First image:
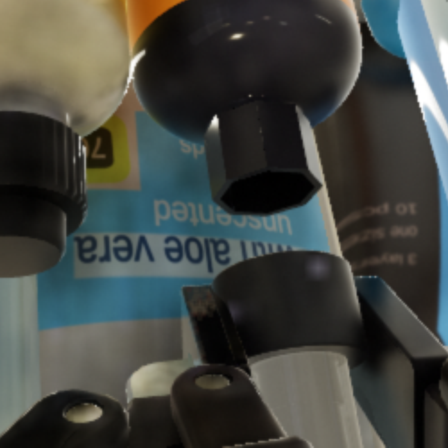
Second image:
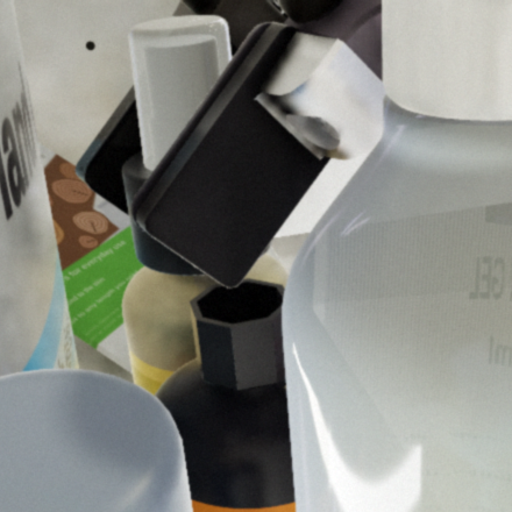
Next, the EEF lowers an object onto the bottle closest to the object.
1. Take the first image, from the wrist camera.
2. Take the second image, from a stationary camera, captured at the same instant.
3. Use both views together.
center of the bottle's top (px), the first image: (267, 193)
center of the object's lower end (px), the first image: (279, 276)
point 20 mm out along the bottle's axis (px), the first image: (285, 293)
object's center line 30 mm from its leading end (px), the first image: (309, 440)
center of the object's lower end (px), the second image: (204, 246)
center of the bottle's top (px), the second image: (240, 301)
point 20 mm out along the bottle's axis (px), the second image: (231, 207)
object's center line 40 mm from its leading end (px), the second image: (177, 23)
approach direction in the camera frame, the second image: [0.10, 0.90, 0.43]
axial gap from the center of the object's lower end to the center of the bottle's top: 14.2 mm
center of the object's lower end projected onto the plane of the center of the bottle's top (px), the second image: (212, 313)
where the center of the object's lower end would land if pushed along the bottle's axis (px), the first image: (267, 208)

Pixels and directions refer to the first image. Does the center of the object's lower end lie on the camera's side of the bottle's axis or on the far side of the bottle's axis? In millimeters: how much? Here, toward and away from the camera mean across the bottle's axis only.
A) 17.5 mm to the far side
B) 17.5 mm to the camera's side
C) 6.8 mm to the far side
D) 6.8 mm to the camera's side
C

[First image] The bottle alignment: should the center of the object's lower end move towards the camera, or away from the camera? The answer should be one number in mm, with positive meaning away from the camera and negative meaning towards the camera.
-6.8

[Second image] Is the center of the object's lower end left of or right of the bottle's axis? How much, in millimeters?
left, 5.7 mm
